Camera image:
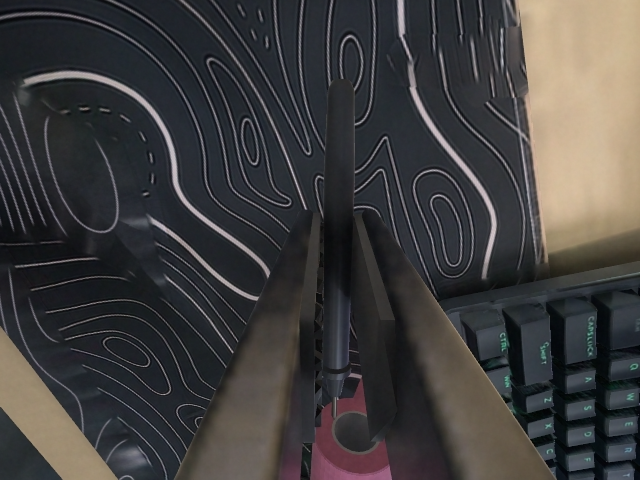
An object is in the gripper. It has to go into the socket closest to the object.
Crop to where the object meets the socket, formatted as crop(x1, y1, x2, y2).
crop(230, 280, 430, 480)
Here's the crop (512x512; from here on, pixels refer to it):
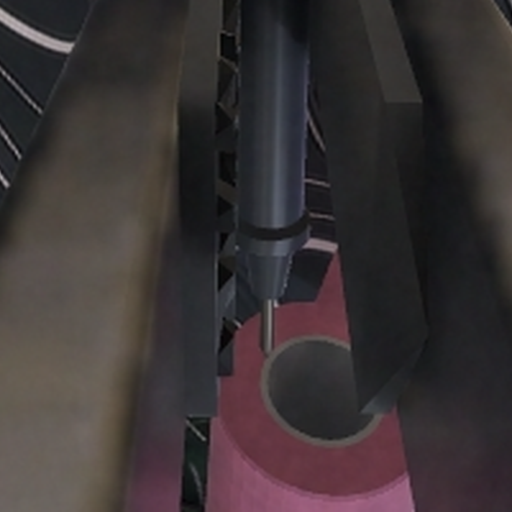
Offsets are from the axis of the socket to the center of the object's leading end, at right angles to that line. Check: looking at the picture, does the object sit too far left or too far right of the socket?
Too far left
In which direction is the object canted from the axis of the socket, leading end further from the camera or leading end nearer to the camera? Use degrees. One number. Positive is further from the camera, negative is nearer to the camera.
-7
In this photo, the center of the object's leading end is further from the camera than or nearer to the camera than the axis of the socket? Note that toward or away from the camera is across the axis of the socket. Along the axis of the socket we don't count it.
Nearer
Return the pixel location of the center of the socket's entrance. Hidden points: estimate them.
(322, 387)
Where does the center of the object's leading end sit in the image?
(266, 359)
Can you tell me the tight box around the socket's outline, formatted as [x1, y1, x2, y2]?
[267, 340, 378, 440]
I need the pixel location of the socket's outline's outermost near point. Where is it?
(318, 439)
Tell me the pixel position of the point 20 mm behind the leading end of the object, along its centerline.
(269, 215)
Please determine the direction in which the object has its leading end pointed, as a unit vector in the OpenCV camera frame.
[-0.01, 0.98, 0.21]
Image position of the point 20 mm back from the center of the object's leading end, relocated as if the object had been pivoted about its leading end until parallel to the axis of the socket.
(278, 230)
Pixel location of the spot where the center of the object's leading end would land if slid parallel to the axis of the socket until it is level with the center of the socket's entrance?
(259, 436)
